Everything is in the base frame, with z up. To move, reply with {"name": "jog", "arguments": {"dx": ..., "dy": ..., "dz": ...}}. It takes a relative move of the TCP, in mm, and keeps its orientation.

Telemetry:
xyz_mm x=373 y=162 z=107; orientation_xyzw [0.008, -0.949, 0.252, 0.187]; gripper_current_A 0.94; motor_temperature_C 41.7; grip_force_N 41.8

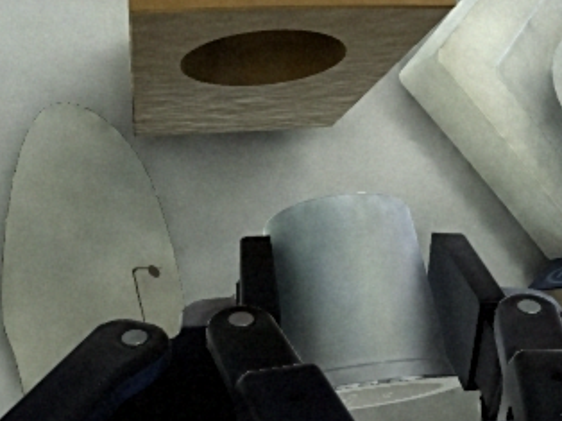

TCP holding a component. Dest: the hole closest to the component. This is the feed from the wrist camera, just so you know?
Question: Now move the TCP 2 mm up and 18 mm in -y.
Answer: {"name": "jog", "arguments": {"dx": 0, "dy": -18, "dz": 2}}
